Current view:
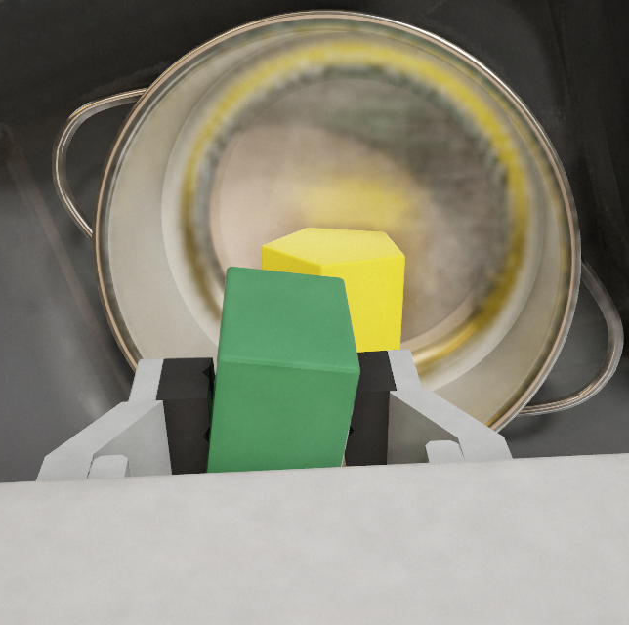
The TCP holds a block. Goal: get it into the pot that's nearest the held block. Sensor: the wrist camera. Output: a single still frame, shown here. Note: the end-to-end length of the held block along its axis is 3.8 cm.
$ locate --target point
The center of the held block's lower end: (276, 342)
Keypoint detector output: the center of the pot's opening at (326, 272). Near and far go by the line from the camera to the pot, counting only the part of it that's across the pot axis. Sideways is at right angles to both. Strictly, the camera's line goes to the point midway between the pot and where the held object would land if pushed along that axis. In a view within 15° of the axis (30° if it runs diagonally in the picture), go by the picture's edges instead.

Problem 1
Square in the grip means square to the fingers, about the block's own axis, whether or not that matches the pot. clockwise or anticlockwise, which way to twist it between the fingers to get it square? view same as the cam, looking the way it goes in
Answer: anticlockwise
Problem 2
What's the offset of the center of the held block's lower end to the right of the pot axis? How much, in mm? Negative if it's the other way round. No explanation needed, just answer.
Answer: -2.5
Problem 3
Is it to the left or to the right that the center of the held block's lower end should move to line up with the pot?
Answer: right
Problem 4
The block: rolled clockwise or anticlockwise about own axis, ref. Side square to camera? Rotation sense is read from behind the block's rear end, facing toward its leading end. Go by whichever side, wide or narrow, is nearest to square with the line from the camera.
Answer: clockwise
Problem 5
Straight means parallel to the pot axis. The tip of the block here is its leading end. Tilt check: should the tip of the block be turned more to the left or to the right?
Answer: right
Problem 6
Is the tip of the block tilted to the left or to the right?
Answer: The tip is tilted to the left.
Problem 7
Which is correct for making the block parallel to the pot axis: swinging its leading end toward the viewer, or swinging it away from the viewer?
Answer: away
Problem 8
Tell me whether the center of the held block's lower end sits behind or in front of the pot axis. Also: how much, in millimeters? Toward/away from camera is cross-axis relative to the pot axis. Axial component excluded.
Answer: behind, 13.4 mm
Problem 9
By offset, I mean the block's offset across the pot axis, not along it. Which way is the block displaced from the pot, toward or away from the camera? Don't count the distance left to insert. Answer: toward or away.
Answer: away
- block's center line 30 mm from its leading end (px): (277, 420)
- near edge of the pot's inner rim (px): (445, 56)
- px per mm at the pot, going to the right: 4.1
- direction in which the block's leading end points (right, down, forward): [-0.07, -0.48, 0.87]
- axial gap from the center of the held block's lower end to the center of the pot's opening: 20.9 mm
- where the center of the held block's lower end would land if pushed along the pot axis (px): (293, 311)
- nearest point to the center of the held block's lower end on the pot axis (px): (312, 299)
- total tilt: 15.1°
